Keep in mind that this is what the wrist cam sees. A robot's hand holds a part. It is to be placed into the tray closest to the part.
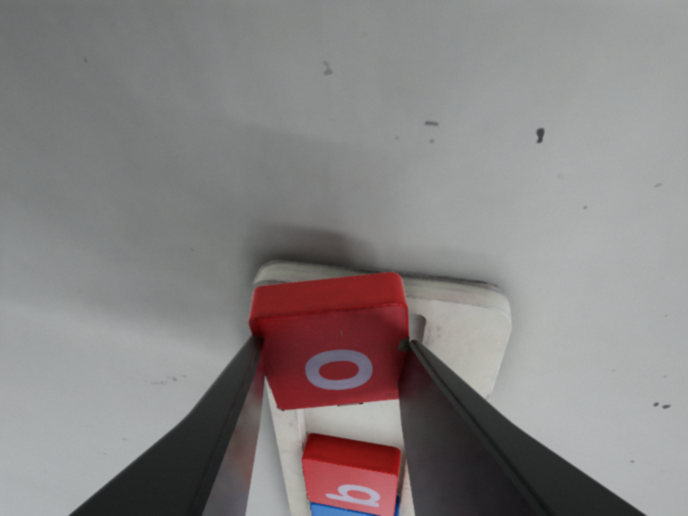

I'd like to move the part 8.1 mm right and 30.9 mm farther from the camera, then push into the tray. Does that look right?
Not yet. Swing the part's back end 13° left and 3° farther from the camera, pivoting on its leading end. Turn it 6° clockwise, as seen from its back end. Then make that move, and push it straight in.

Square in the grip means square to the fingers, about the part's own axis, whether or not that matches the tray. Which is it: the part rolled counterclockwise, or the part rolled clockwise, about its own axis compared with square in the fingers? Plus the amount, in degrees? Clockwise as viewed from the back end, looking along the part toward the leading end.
Counterclockwise, 12°

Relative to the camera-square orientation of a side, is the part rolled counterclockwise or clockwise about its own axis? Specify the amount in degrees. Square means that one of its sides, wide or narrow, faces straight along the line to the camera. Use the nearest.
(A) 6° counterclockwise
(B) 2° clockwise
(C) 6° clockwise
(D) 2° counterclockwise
A

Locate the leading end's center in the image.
[335, 329]

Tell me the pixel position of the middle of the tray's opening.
[353, 394]

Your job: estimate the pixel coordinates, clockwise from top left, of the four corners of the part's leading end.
[251, 285], [401, 269], [406, 366], [280, 379]

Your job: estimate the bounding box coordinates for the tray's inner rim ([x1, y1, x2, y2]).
[281, 296, 428, 466]

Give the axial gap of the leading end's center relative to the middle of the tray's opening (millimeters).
5.5 mm

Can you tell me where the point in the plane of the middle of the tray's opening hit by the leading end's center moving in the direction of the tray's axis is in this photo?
[340, 312]
